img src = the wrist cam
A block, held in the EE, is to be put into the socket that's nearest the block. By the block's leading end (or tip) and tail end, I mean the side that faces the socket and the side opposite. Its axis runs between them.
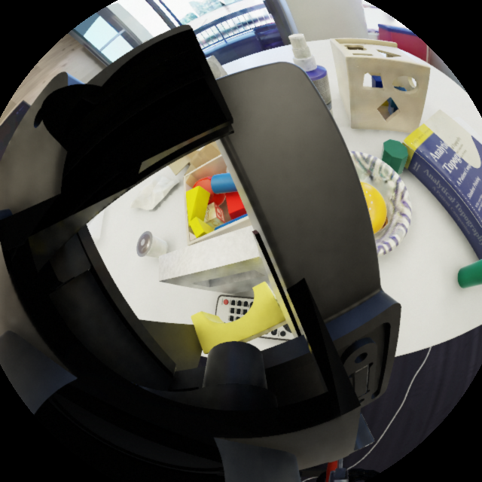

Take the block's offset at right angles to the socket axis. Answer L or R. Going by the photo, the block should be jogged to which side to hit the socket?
L

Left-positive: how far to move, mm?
2 mm

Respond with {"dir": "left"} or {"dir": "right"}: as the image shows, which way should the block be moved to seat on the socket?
{"dir": "left"}

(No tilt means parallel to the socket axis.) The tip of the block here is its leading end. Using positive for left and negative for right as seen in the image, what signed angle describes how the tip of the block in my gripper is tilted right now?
13.7°

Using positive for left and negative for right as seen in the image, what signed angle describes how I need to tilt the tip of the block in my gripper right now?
-13.7°

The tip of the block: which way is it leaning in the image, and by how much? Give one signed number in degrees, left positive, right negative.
13.7°

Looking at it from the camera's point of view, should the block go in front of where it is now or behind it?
behind

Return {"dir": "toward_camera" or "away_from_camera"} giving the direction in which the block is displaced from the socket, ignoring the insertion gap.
{"dir": "toward_camera"}

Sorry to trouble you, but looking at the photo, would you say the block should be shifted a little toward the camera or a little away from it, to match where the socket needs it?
away

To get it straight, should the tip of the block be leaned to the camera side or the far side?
Lean it 13.5° to the camera side.

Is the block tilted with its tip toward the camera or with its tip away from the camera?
It's tilted 13.5° with its tip away from the camera.

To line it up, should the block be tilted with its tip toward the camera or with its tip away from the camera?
Tilt it 13.5° with its tip toward the camera.
